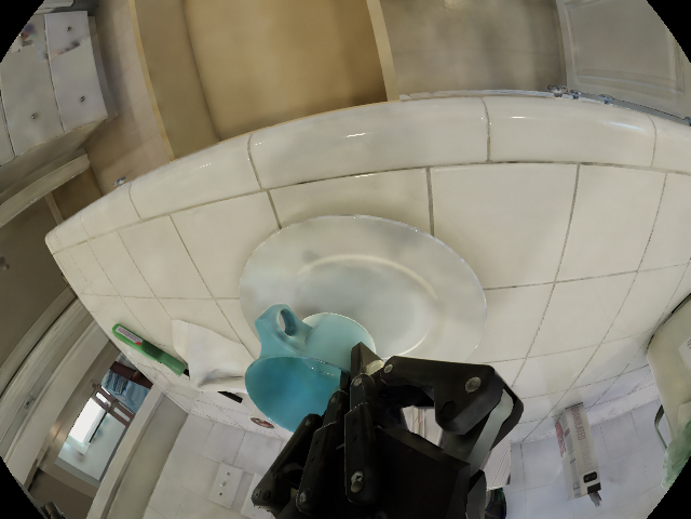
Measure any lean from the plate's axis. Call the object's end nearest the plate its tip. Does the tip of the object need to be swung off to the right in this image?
No.

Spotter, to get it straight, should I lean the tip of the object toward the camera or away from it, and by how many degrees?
Toward the camera, 10.5°

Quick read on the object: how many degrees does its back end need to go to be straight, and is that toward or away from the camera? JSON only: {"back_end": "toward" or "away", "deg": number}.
{"back_end": "away", "deg": 10.5}

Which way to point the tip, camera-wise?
Toward the camera.

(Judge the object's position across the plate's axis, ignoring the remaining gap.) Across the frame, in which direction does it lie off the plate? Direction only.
left

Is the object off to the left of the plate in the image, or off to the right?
It's off to the left.

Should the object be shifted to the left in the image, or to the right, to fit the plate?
It should be shifted to the right.

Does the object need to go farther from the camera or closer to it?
Closer to the camera, by 9.0 mm.

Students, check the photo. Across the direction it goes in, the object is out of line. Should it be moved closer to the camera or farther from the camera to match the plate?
Closer
